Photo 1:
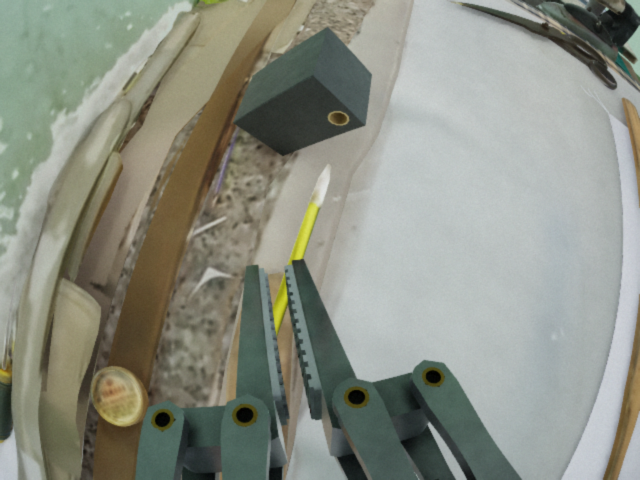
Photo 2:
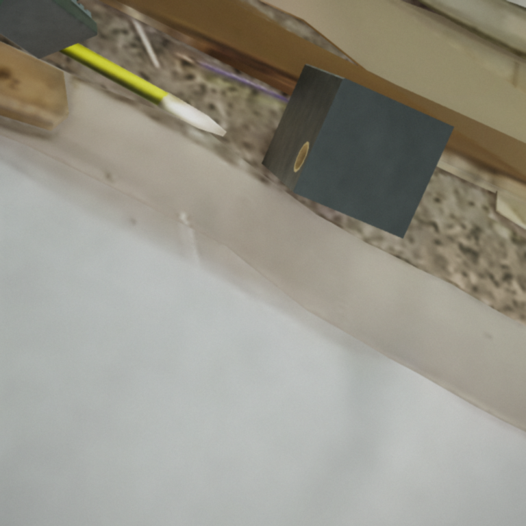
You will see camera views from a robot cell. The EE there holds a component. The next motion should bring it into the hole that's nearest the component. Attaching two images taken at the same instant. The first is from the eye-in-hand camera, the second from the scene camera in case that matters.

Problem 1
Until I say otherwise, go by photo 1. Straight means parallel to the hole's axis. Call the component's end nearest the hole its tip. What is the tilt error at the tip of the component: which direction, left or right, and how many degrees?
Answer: Right, 7°

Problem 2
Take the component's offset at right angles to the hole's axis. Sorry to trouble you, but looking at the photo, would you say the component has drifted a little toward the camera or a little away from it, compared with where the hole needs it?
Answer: away
